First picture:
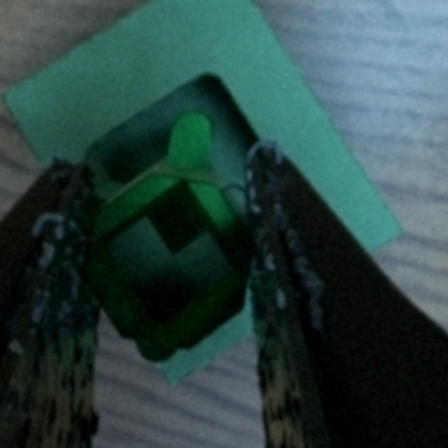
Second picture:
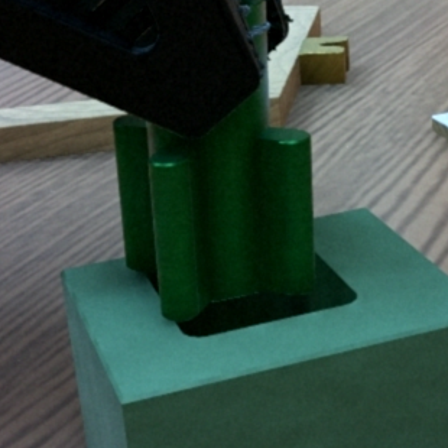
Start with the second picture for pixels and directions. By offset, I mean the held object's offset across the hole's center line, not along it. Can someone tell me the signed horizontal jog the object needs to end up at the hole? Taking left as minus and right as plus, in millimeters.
+5 mm
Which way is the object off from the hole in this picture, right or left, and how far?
Left, 5 mm
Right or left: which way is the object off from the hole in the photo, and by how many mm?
Left, 5 mm
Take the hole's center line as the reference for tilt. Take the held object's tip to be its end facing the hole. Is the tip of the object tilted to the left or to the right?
The tip is tilted to the left.
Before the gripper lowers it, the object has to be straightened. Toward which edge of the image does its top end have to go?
Left
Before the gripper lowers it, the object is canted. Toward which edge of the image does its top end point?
Right
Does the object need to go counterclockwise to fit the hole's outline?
No
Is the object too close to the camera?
No.
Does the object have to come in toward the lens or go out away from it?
in
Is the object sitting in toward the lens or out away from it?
out
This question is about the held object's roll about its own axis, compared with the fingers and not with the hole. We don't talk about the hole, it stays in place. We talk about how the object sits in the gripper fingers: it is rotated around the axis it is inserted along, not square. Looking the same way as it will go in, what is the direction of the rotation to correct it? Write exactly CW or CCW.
CW
